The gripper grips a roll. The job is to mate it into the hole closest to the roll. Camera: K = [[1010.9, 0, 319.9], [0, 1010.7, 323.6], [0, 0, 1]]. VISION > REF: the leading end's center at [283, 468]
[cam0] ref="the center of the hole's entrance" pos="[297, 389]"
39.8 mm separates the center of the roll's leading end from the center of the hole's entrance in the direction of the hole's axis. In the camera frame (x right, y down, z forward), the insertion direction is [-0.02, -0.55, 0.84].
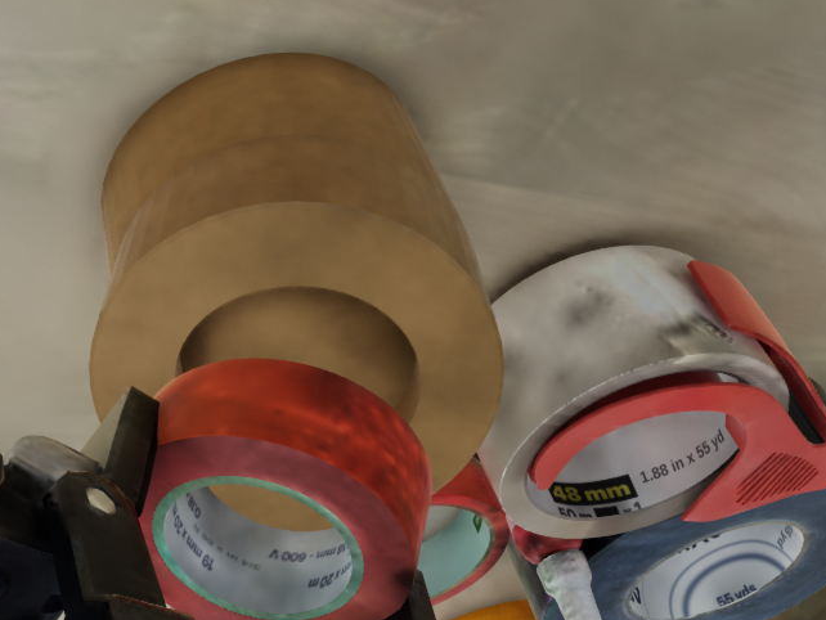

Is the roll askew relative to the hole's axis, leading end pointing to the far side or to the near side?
near side
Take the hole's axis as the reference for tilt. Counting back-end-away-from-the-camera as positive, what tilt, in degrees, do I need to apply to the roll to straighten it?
-4.8 degrees
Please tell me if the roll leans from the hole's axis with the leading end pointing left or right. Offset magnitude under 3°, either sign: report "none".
right
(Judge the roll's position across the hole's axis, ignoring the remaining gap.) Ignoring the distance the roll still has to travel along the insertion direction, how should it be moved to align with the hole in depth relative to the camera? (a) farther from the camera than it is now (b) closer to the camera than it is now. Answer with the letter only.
a
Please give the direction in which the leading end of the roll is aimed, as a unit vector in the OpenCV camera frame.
[0.18, -0.60, 0.78]
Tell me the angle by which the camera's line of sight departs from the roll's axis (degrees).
47.4°
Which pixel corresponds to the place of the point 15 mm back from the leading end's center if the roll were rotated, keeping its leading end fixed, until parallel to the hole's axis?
[282, 529]
